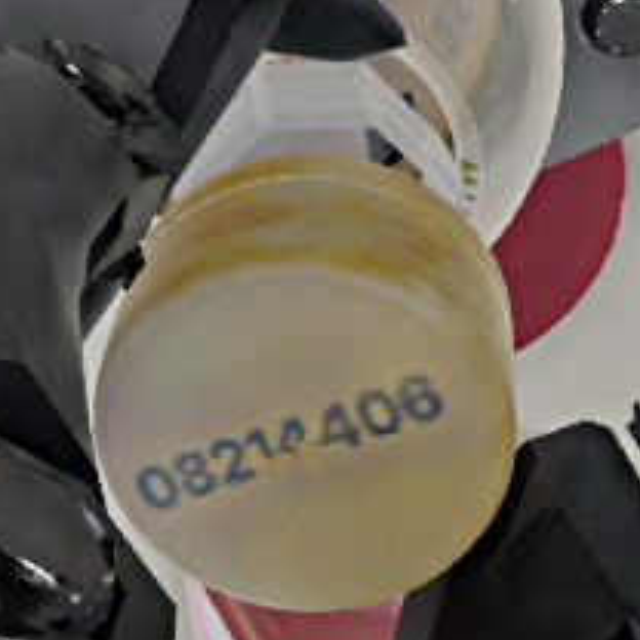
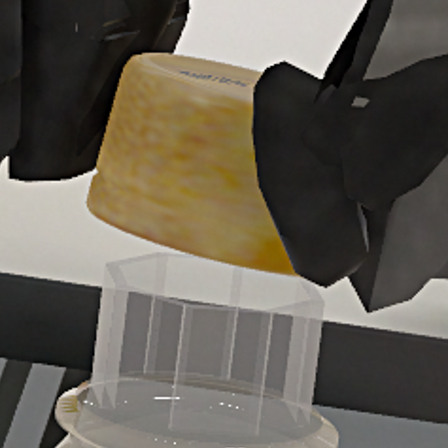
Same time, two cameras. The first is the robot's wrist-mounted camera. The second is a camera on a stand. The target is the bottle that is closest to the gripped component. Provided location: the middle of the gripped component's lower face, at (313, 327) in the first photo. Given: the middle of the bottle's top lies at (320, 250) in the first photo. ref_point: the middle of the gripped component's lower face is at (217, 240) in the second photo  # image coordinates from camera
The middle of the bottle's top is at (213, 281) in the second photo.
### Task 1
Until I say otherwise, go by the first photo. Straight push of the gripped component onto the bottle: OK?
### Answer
Not yet. Swing the gripped component's tail end 9 degrees right and 3 degrees closer to the camera, pivoting on its leading end. Shift the gripped component 1.7 mm right and 4.8 mm closer to the camera. Then push it straight on.
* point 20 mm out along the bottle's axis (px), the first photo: (345, 362)
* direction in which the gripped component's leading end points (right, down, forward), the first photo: [0.17, -0.44, 0.88]
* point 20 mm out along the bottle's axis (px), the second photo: (237, 98)
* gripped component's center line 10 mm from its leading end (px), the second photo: (240, 150)
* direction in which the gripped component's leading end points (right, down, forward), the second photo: [-0.25, 0.96, 0.13]
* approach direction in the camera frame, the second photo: [-0.13, 0.96, 0.23]
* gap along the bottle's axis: 3.2 mm
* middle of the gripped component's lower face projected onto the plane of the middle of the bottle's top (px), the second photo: (213, 269)
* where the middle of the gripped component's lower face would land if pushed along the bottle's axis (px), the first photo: (310, 310)
